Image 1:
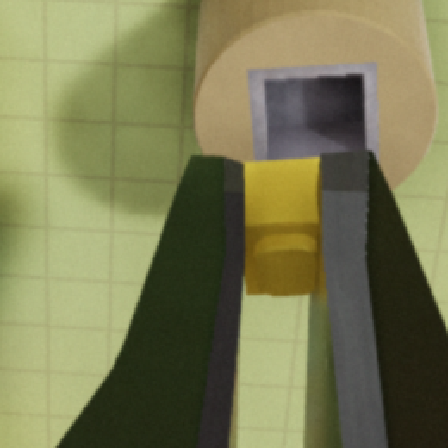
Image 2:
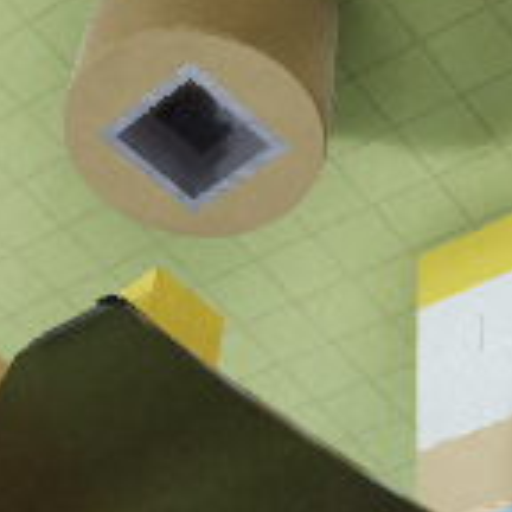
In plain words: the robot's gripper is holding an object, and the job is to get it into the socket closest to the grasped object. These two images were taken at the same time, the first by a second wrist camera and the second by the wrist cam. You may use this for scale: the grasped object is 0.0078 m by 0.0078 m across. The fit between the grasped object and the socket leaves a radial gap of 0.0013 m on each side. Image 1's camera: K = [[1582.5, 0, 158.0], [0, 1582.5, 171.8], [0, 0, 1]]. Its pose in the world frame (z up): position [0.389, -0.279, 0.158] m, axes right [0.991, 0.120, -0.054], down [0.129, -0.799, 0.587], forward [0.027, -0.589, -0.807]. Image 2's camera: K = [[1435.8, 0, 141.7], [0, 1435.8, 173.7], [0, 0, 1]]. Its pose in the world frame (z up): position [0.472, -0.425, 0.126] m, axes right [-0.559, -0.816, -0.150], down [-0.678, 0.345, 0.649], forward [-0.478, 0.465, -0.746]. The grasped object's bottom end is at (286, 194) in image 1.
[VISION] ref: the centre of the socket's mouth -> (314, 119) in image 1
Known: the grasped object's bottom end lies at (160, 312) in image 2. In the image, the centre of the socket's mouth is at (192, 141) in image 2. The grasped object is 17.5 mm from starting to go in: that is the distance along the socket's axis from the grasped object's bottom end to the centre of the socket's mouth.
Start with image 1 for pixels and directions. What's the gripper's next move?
Move the object 0.3 cm right and 0.4 cm to the far side. Then push it straight in.
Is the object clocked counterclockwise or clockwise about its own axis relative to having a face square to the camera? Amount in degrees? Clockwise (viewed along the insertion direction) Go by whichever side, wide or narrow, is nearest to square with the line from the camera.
4° counterclockwise
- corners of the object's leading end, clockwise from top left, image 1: (239, 162), (326, 156), (331, 225), (247, 230)
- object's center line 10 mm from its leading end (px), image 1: (287, 262)
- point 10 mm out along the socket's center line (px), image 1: (317, 177)
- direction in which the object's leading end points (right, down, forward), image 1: [0.06, -0.58, 0.81]
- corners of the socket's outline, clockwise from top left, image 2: (114, 136), (190, 78), (270, 146), (193, 199)
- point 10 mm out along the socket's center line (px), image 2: (177, 213)
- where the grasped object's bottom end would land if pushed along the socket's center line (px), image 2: (186, 179)
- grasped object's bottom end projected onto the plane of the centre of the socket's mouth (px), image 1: (284, 90)
